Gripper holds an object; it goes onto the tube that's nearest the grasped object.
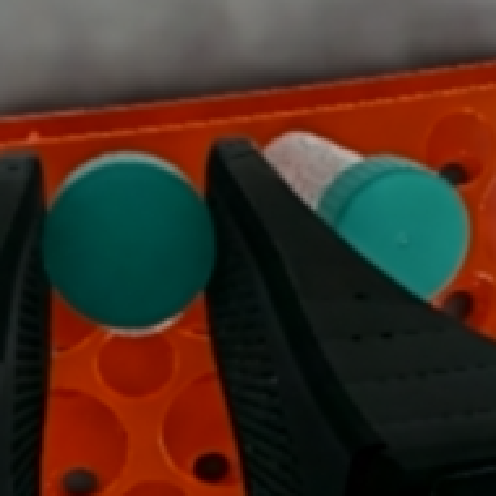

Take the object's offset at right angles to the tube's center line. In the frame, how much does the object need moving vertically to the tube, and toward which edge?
7.4 mm, toward the bottom edge
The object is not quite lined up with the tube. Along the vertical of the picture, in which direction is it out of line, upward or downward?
Upward
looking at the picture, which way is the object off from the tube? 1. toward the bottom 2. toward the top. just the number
2
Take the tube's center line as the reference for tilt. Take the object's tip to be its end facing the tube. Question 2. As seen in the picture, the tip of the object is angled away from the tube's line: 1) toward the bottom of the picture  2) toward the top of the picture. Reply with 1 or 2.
1
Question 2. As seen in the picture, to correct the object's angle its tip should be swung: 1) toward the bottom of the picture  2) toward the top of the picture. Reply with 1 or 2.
2
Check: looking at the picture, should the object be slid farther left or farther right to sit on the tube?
Farther right
